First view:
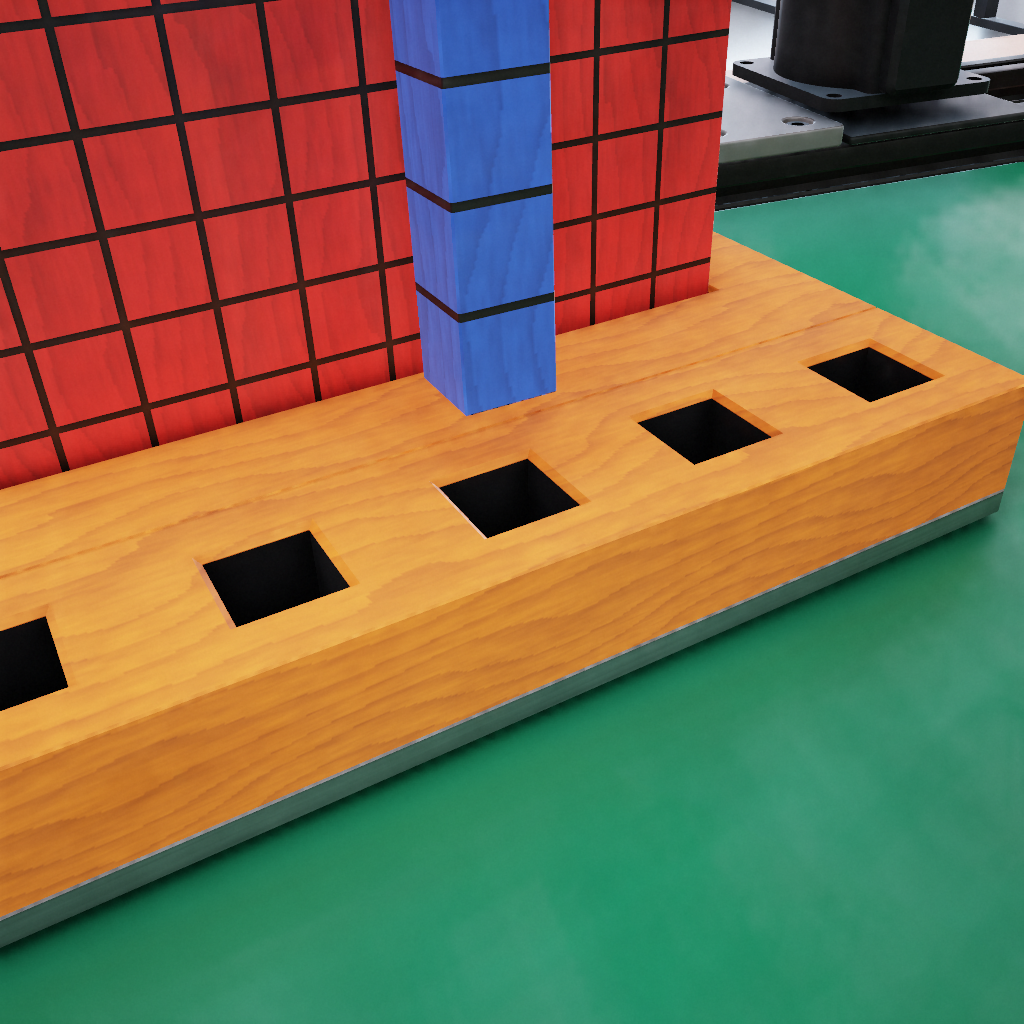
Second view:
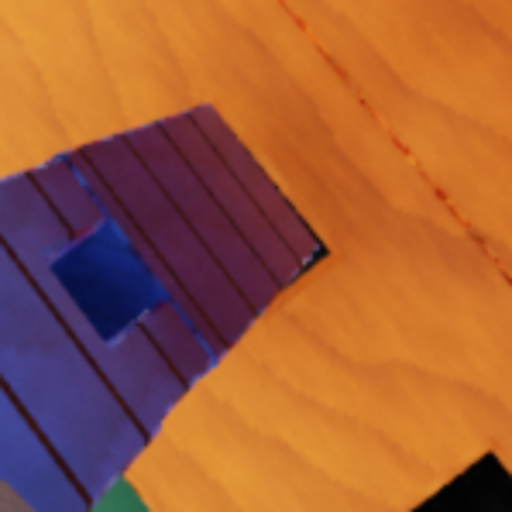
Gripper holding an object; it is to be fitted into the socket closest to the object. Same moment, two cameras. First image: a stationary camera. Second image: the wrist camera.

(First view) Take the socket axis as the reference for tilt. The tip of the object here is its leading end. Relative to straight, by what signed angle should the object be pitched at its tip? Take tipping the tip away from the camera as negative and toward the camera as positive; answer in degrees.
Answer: -2°
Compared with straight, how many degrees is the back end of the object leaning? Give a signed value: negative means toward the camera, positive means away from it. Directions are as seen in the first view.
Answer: +2°
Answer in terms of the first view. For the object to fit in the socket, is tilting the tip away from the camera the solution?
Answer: Yes
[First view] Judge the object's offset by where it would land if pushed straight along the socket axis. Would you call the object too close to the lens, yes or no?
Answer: No
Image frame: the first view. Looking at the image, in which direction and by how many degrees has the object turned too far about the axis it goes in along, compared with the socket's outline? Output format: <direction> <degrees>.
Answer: clockwise 2
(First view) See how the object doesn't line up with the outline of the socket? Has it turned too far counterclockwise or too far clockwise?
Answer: clockwise
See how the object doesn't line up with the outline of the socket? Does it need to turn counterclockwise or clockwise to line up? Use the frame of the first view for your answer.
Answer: counterclockwise
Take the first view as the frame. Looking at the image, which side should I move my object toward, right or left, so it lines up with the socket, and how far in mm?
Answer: Right, 2 mm
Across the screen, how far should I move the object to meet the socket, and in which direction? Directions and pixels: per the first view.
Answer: 2 mm to the right
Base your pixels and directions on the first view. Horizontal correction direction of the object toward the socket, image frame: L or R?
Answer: R
